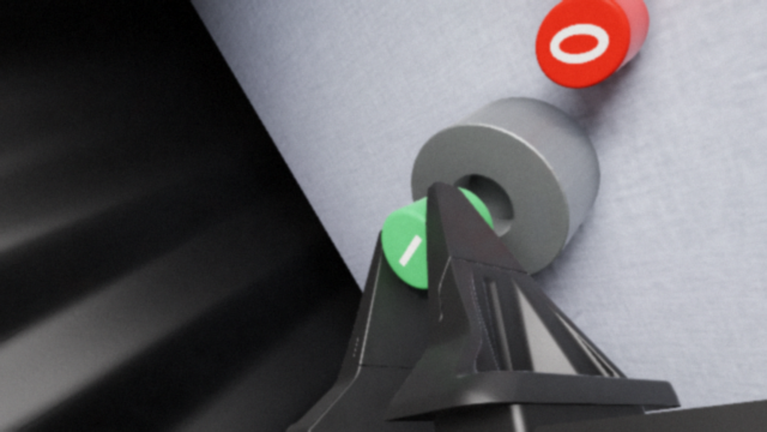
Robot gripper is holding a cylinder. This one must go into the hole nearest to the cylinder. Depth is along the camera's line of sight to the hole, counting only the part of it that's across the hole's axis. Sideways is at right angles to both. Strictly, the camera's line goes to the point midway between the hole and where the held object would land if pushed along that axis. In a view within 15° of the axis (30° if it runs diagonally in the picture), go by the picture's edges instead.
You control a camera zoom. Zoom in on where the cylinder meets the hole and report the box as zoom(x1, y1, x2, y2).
zoom(410, 120, 590, 300)
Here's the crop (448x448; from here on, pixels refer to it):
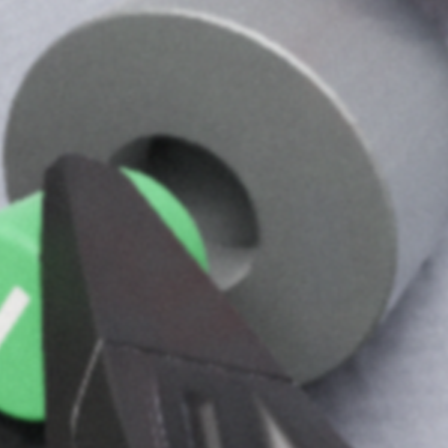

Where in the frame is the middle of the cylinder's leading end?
(128, 256)

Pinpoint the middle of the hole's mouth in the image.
(174, 217)

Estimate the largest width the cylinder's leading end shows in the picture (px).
190 px

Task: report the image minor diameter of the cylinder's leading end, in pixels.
145 px

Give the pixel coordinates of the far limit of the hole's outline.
(125, 261)

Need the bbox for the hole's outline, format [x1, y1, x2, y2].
[97, 134, 258, 294]

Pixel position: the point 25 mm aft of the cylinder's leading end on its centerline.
(21, 315)

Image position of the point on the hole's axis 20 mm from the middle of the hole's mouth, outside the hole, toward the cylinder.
(112, 272)

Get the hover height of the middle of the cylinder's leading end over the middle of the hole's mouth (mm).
20.2 mm

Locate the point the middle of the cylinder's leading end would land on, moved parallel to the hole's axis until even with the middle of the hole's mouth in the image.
(190, 200)

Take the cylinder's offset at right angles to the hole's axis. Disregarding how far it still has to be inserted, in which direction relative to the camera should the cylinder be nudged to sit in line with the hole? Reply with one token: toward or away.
away

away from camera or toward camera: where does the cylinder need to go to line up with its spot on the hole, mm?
away from camera, 4.9 mm

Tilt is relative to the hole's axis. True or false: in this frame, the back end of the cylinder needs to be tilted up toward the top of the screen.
False

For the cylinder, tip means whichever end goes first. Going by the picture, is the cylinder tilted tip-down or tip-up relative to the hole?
tip-down

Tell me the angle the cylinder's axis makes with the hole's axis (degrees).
9 degrees
